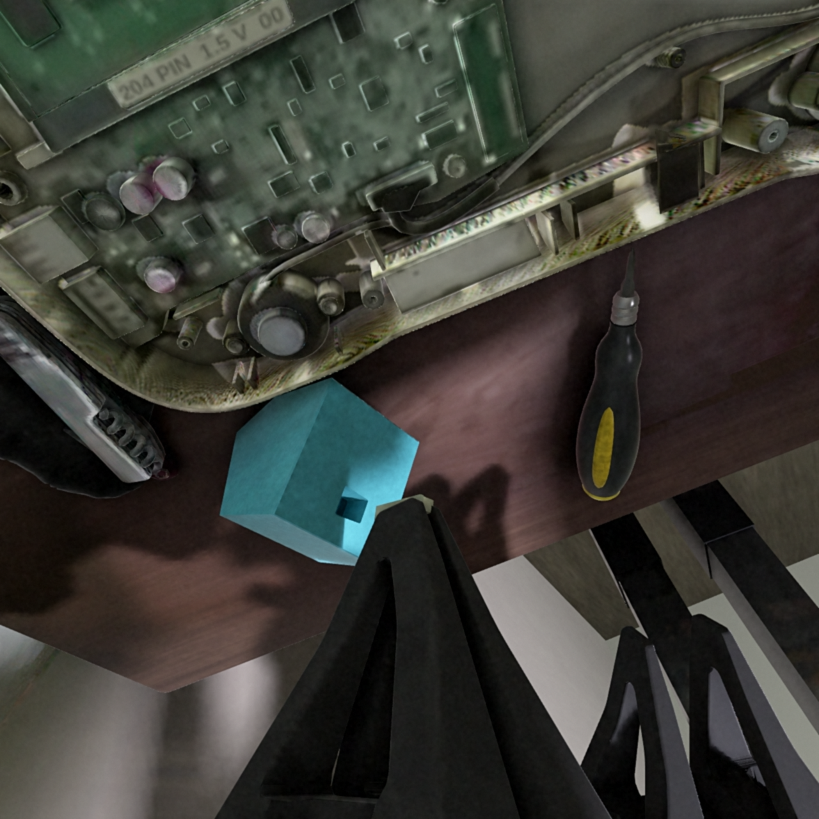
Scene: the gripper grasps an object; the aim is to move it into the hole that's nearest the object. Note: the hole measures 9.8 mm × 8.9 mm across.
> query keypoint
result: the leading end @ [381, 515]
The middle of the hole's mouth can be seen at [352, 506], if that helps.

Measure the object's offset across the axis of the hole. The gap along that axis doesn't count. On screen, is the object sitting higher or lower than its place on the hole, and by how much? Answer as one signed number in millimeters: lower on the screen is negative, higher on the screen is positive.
-2.8 mm

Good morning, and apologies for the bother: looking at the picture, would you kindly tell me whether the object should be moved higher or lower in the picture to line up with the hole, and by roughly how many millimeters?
Higher, by 2.8 mm

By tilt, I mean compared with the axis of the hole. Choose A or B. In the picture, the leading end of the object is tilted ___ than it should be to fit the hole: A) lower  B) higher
A

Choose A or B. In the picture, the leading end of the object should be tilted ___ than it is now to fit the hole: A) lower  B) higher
B

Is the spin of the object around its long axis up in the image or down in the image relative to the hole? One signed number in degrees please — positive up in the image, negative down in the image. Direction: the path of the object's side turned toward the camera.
-8.1

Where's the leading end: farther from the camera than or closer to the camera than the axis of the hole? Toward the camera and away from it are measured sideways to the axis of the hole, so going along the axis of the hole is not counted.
Closer

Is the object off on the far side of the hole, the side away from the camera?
No

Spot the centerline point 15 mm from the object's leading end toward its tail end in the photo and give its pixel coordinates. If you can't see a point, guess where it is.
[419, 506]

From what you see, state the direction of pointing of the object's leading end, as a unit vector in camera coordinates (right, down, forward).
[-0.67, 0.30, 0.68]

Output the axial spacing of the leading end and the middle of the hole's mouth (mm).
16.9 mm

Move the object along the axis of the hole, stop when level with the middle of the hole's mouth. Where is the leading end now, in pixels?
[344, 516]

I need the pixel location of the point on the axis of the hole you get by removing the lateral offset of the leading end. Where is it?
[389, 505]

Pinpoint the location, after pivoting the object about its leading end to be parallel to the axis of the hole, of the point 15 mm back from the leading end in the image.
[420, 515]
